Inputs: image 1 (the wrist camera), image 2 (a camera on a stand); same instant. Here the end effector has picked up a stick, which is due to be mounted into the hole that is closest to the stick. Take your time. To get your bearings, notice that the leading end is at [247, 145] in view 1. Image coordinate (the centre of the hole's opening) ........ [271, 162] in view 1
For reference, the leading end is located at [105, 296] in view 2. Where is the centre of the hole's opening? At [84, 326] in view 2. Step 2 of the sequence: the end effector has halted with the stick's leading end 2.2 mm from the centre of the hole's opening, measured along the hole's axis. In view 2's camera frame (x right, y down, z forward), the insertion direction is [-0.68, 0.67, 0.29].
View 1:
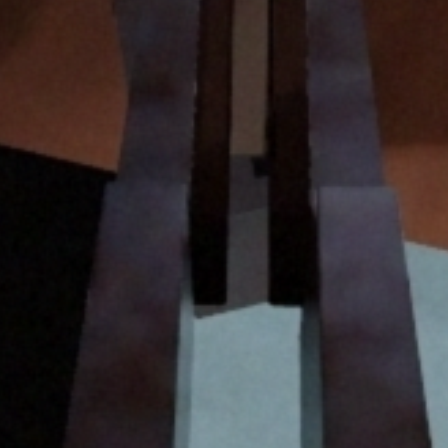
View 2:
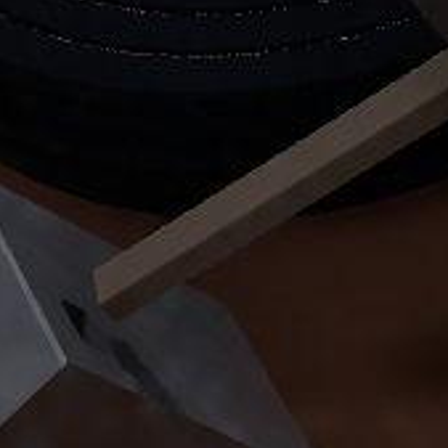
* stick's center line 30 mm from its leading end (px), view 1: [250, 6]
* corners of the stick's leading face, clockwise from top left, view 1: [229, 136], [265, 137], [264, 155], [228, 154]
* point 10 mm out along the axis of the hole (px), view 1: [263, 129]
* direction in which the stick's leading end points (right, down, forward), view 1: [-0.01, 0.60, 0.80]
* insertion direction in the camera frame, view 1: [0.13, 0.49, 0.86]
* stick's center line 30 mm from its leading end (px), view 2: [385, 123]
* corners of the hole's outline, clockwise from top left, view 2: [59, 298], [85, 310], [109, 355], [83, 343]
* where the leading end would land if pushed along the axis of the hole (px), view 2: [88, 312]
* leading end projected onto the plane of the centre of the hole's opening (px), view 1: [249, 152]

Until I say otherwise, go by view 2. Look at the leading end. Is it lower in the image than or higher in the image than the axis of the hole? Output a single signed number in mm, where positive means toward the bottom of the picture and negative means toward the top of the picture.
-0.6

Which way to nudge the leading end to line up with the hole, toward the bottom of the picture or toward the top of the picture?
down

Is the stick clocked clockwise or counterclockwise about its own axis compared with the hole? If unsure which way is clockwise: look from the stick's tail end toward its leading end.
clockwise

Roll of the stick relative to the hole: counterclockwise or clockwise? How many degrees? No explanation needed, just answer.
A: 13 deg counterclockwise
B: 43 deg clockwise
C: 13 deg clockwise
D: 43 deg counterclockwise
C

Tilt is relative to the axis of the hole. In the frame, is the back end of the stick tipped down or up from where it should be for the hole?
down

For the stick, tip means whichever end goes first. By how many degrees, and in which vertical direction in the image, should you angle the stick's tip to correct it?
11° down

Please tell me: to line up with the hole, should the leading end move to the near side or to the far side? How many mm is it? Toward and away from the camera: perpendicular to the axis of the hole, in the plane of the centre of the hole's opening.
near side, 3.6 mm

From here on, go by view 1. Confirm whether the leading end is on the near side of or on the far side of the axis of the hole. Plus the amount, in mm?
far side, 2.4 mm

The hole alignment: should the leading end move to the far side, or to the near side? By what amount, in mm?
near side, 2.4 mm
